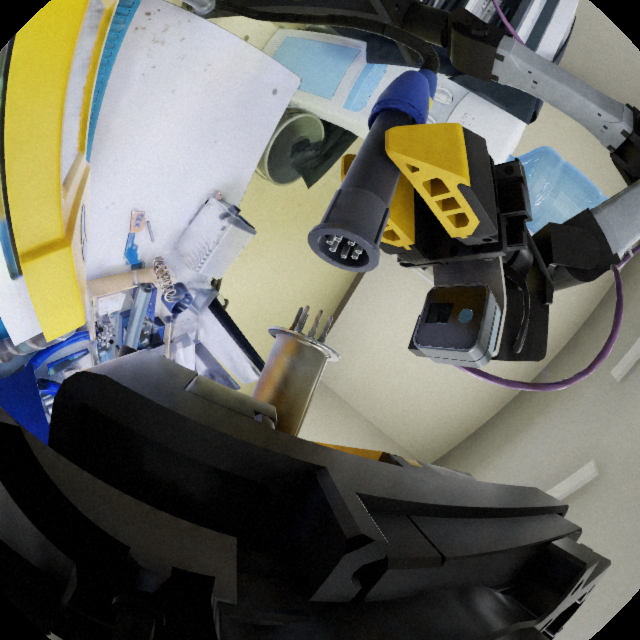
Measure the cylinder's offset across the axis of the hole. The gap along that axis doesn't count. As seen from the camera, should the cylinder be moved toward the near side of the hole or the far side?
near
